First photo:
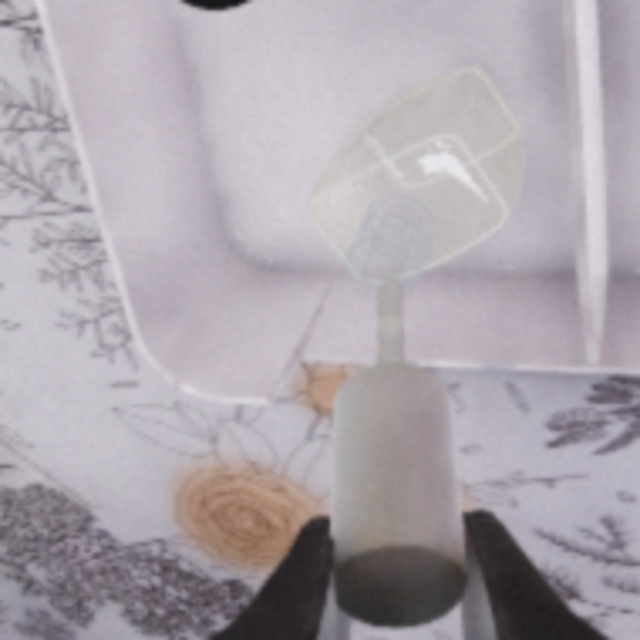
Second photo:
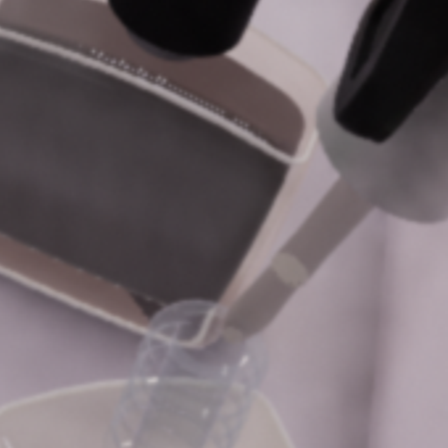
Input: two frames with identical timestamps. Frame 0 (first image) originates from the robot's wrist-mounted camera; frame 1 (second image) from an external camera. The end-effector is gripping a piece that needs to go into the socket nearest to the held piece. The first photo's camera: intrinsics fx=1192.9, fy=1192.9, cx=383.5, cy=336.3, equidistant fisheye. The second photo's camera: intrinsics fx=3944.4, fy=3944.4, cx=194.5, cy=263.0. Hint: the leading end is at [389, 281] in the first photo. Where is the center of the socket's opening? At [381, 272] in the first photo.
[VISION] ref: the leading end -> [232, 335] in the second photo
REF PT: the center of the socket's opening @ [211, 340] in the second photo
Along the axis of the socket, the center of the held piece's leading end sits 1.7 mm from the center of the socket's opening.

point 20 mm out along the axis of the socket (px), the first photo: [347, 356]
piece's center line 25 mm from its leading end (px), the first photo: [392, 396]
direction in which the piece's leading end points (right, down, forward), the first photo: [-0.01, -0.63, 0.77]
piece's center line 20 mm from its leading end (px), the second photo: [348, 201]
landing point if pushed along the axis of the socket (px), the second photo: [227, 348]
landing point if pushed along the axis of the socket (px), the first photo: [391, 275]
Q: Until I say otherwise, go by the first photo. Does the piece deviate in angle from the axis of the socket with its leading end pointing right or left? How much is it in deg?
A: 13 degrees left
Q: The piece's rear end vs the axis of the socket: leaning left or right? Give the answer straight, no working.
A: right
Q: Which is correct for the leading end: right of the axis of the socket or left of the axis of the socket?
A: right
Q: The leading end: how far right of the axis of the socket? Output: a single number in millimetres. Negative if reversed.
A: +2
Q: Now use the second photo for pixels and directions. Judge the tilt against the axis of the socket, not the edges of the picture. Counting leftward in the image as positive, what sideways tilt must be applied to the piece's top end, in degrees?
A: 14°
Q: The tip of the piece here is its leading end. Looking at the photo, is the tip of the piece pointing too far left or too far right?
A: It's pointing too far left.
